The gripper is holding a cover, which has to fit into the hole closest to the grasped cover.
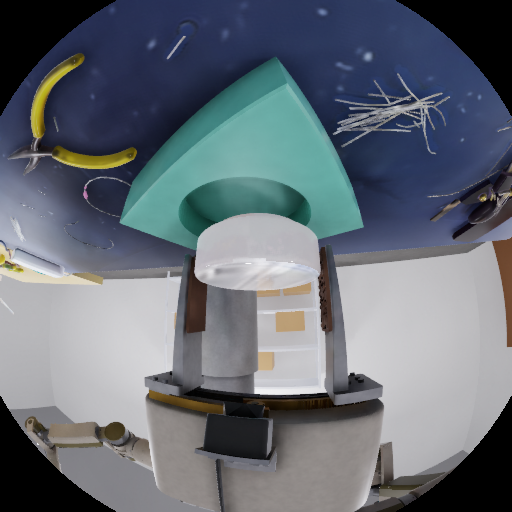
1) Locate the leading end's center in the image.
[257, 237]

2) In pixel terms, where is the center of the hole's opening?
[244, 221]

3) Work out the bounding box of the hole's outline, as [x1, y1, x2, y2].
[178, 176, 311, 246]

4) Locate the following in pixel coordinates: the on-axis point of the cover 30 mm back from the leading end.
[258, 280]

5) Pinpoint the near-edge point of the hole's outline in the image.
[241, 176]

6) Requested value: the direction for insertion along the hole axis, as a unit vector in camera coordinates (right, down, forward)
[-0.02, -0.94, 0.33]

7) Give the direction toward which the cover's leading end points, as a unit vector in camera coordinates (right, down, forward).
[0.00, -0.94, 0.34]

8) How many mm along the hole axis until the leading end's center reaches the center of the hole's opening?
3.1 mm

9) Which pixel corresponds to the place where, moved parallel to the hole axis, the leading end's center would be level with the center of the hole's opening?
[257, 233]

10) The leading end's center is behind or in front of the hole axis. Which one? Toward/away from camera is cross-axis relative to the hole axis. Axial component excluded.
behind

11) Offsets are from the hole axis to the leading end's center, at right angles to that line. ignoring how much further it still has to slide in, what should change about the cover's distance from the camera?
make it closer

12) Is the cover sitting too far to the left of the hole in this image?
No

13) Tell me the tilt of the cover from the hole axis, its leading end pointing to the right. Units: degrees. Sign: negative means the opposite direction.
1

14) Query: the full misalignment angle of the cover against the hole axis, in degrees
1°
